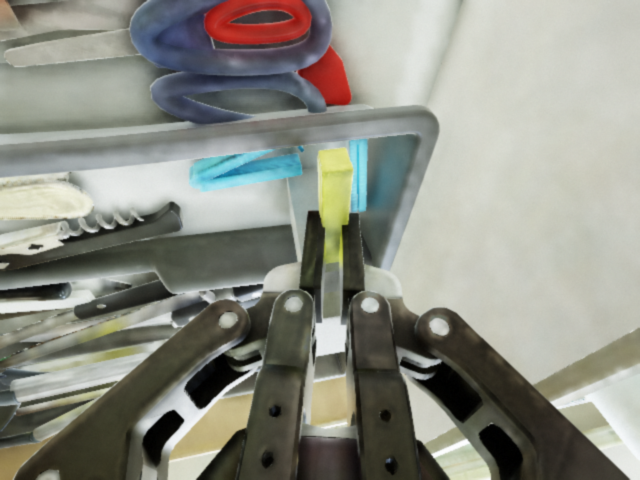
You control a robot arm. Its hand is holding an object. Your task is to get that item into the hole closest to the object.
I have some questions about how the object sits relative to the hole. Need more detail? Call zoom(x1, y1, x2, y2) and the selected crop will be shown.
zoom(270, 180, 400, 310)
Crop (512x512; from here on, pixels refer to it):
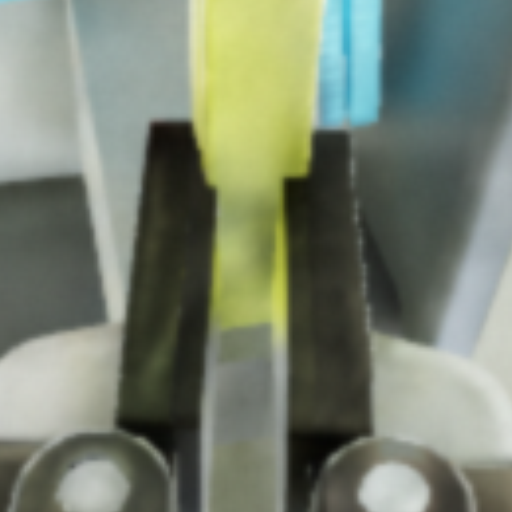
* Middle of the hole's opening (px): (236, 401)
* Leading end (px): (243, 293)
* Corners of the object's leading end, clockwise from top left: (194, 263), (276, 251), (293, 324), (208, 337)
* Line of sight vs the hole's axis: 31 deg
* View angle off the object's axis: 30 deg
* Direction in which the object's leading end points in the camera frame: [0.01, 0.54, 0.84]
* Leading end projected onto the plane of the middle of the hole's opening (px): (240, 351)

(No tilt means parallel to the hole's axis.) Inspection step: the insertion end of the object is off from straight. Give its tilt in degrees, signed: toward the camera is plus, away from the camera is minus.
-6°

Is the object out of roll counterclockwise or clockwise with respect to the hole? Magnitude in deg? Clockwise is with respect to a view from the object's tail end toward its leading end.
1 deg clockwise

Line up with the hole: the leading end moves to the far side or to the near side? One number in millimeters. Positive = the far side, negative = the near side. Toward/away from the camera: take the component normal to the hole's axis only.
-7.0

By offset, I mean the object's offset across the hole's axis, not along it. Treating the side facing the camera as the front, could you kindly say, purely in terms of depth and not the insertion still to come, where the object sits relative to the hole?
Behind it

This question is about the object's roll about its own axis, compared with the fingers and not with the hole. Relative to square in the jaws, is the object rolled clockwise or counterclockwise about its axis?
Counterclockwise

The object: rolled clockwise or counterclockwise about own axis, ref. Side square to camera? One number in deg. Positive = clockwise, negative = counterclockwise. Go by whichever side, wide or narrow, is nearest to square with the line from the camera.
-12

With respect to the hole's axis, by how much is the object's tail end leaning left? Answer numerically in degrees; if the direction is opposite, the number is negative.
0
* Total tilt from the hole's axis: 6 deg
